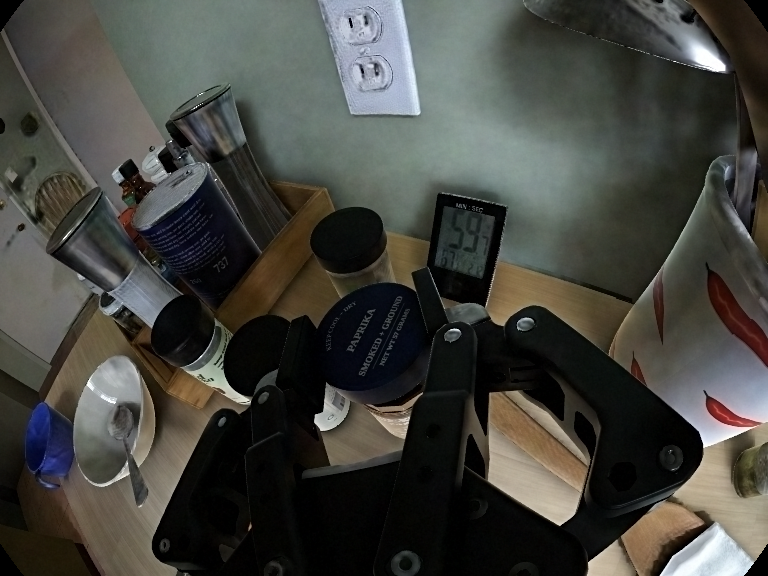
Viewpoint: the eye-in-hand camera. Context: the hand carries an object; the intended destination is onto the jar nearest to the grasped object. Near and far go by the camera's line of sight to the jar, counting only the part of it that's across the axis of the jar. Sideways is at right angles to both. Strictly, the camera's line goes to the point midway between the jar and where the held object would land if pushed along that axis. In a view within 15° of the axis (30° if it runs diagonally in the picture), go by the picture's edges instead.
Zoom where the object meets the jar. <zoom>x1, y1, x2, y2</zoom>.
<zoom>280, 260, 500, 480</zoom>
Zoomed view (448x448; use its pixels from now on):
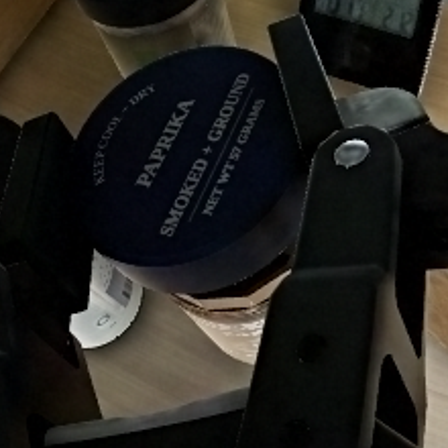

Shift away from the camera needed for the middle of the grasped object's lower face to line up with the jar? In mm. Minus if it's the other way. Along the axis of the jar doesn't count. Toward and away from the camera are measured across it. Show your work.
Leading end at [202, 179], jar at [220, 210]
Gap along the axis ≈ 22.5 mm
Pushed straight on, it lands at [221, 218]
Its miss has a component of 8.3 px towards the camera
Scale that way ≈ 3.88 px/mm
Offset = 8.3 / 3.88 = 2.1 mm
=> 2.1

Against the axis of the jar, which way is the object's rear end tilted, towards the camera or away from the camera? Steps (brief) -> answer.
Leading end at [202, 179]
10 mm back along its center line: [182, 153]
If it were straight, that would be at [192, 157]
The difference has a component of 8.4 px away from the camera
At about 4.54 px/mm, that's 8.4 / 4.54 = 1.9 mm
Its rear end leans asin(1.9 / 10) = 11° that way, so its leading end points towards the camera
=> away

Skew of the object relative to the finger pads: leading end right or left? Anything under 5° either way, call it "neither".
neither

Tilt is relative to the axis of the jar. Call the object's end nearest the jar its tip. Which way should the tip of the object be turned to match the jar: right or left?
Left

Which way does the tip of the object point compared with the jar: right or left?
Right
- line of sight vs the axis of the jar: 24°
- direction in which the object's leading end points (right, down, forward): [0.37, 0.64, 0.68]
